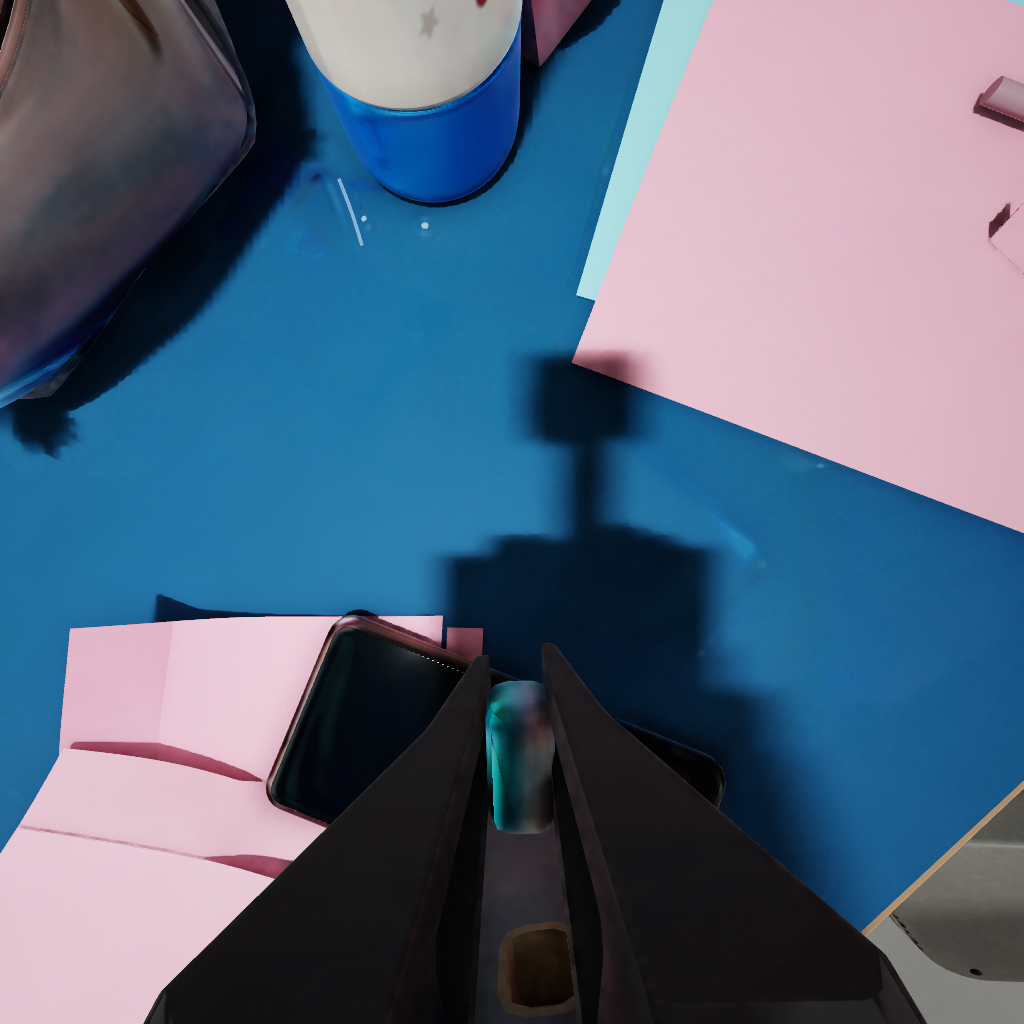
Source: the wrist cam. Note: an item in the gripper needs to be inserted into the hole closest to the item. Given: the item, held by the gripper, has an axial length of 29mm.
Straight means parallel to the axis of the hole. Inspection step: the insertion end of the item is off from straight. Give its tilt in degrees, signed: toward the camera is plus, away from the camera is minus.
-7°
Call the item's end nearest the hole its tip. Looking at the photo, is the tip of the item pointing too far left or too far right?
It's pointing too far left.
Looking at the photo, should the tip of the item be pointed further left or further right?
It should be pointed further right.
